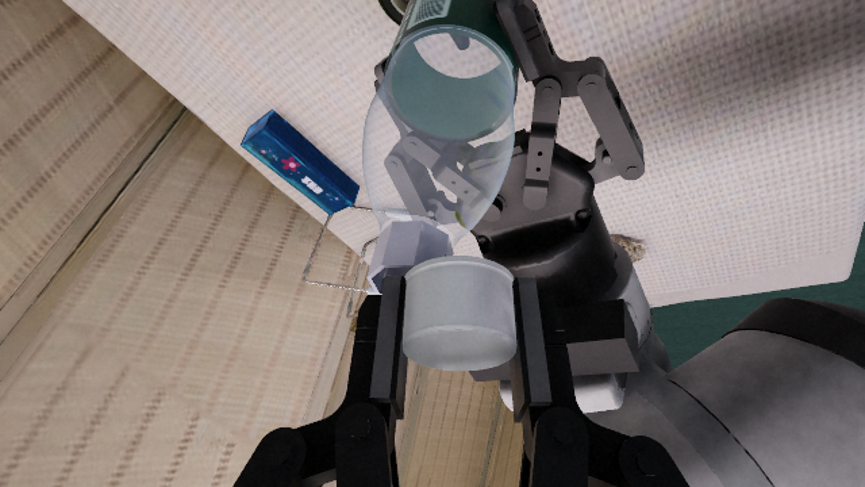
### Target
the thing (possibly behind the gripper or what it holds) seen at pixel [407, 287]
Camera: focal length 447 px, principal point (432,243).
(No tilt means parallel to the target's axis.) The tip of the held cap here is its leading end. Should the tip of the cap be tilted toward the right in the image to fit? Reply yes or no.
yes

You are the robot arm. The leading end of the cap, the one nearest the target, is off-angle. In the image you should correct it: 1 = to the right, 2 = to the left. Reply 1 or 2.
1

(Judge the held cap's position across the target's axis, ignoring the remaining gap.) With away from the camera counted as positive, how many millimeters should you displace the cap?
11.7 mm

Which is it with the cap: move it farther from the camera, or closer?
Move it farther from the camera, 11.7 mm.

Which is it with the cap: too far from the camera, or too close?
Too close to the camera, 11.7 mm.

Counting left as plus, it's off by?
-16.1 mm

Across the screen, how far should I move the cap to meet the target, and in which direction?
16.1 mm to the left

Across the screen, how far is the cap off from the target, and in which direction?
16.1 mm to the right
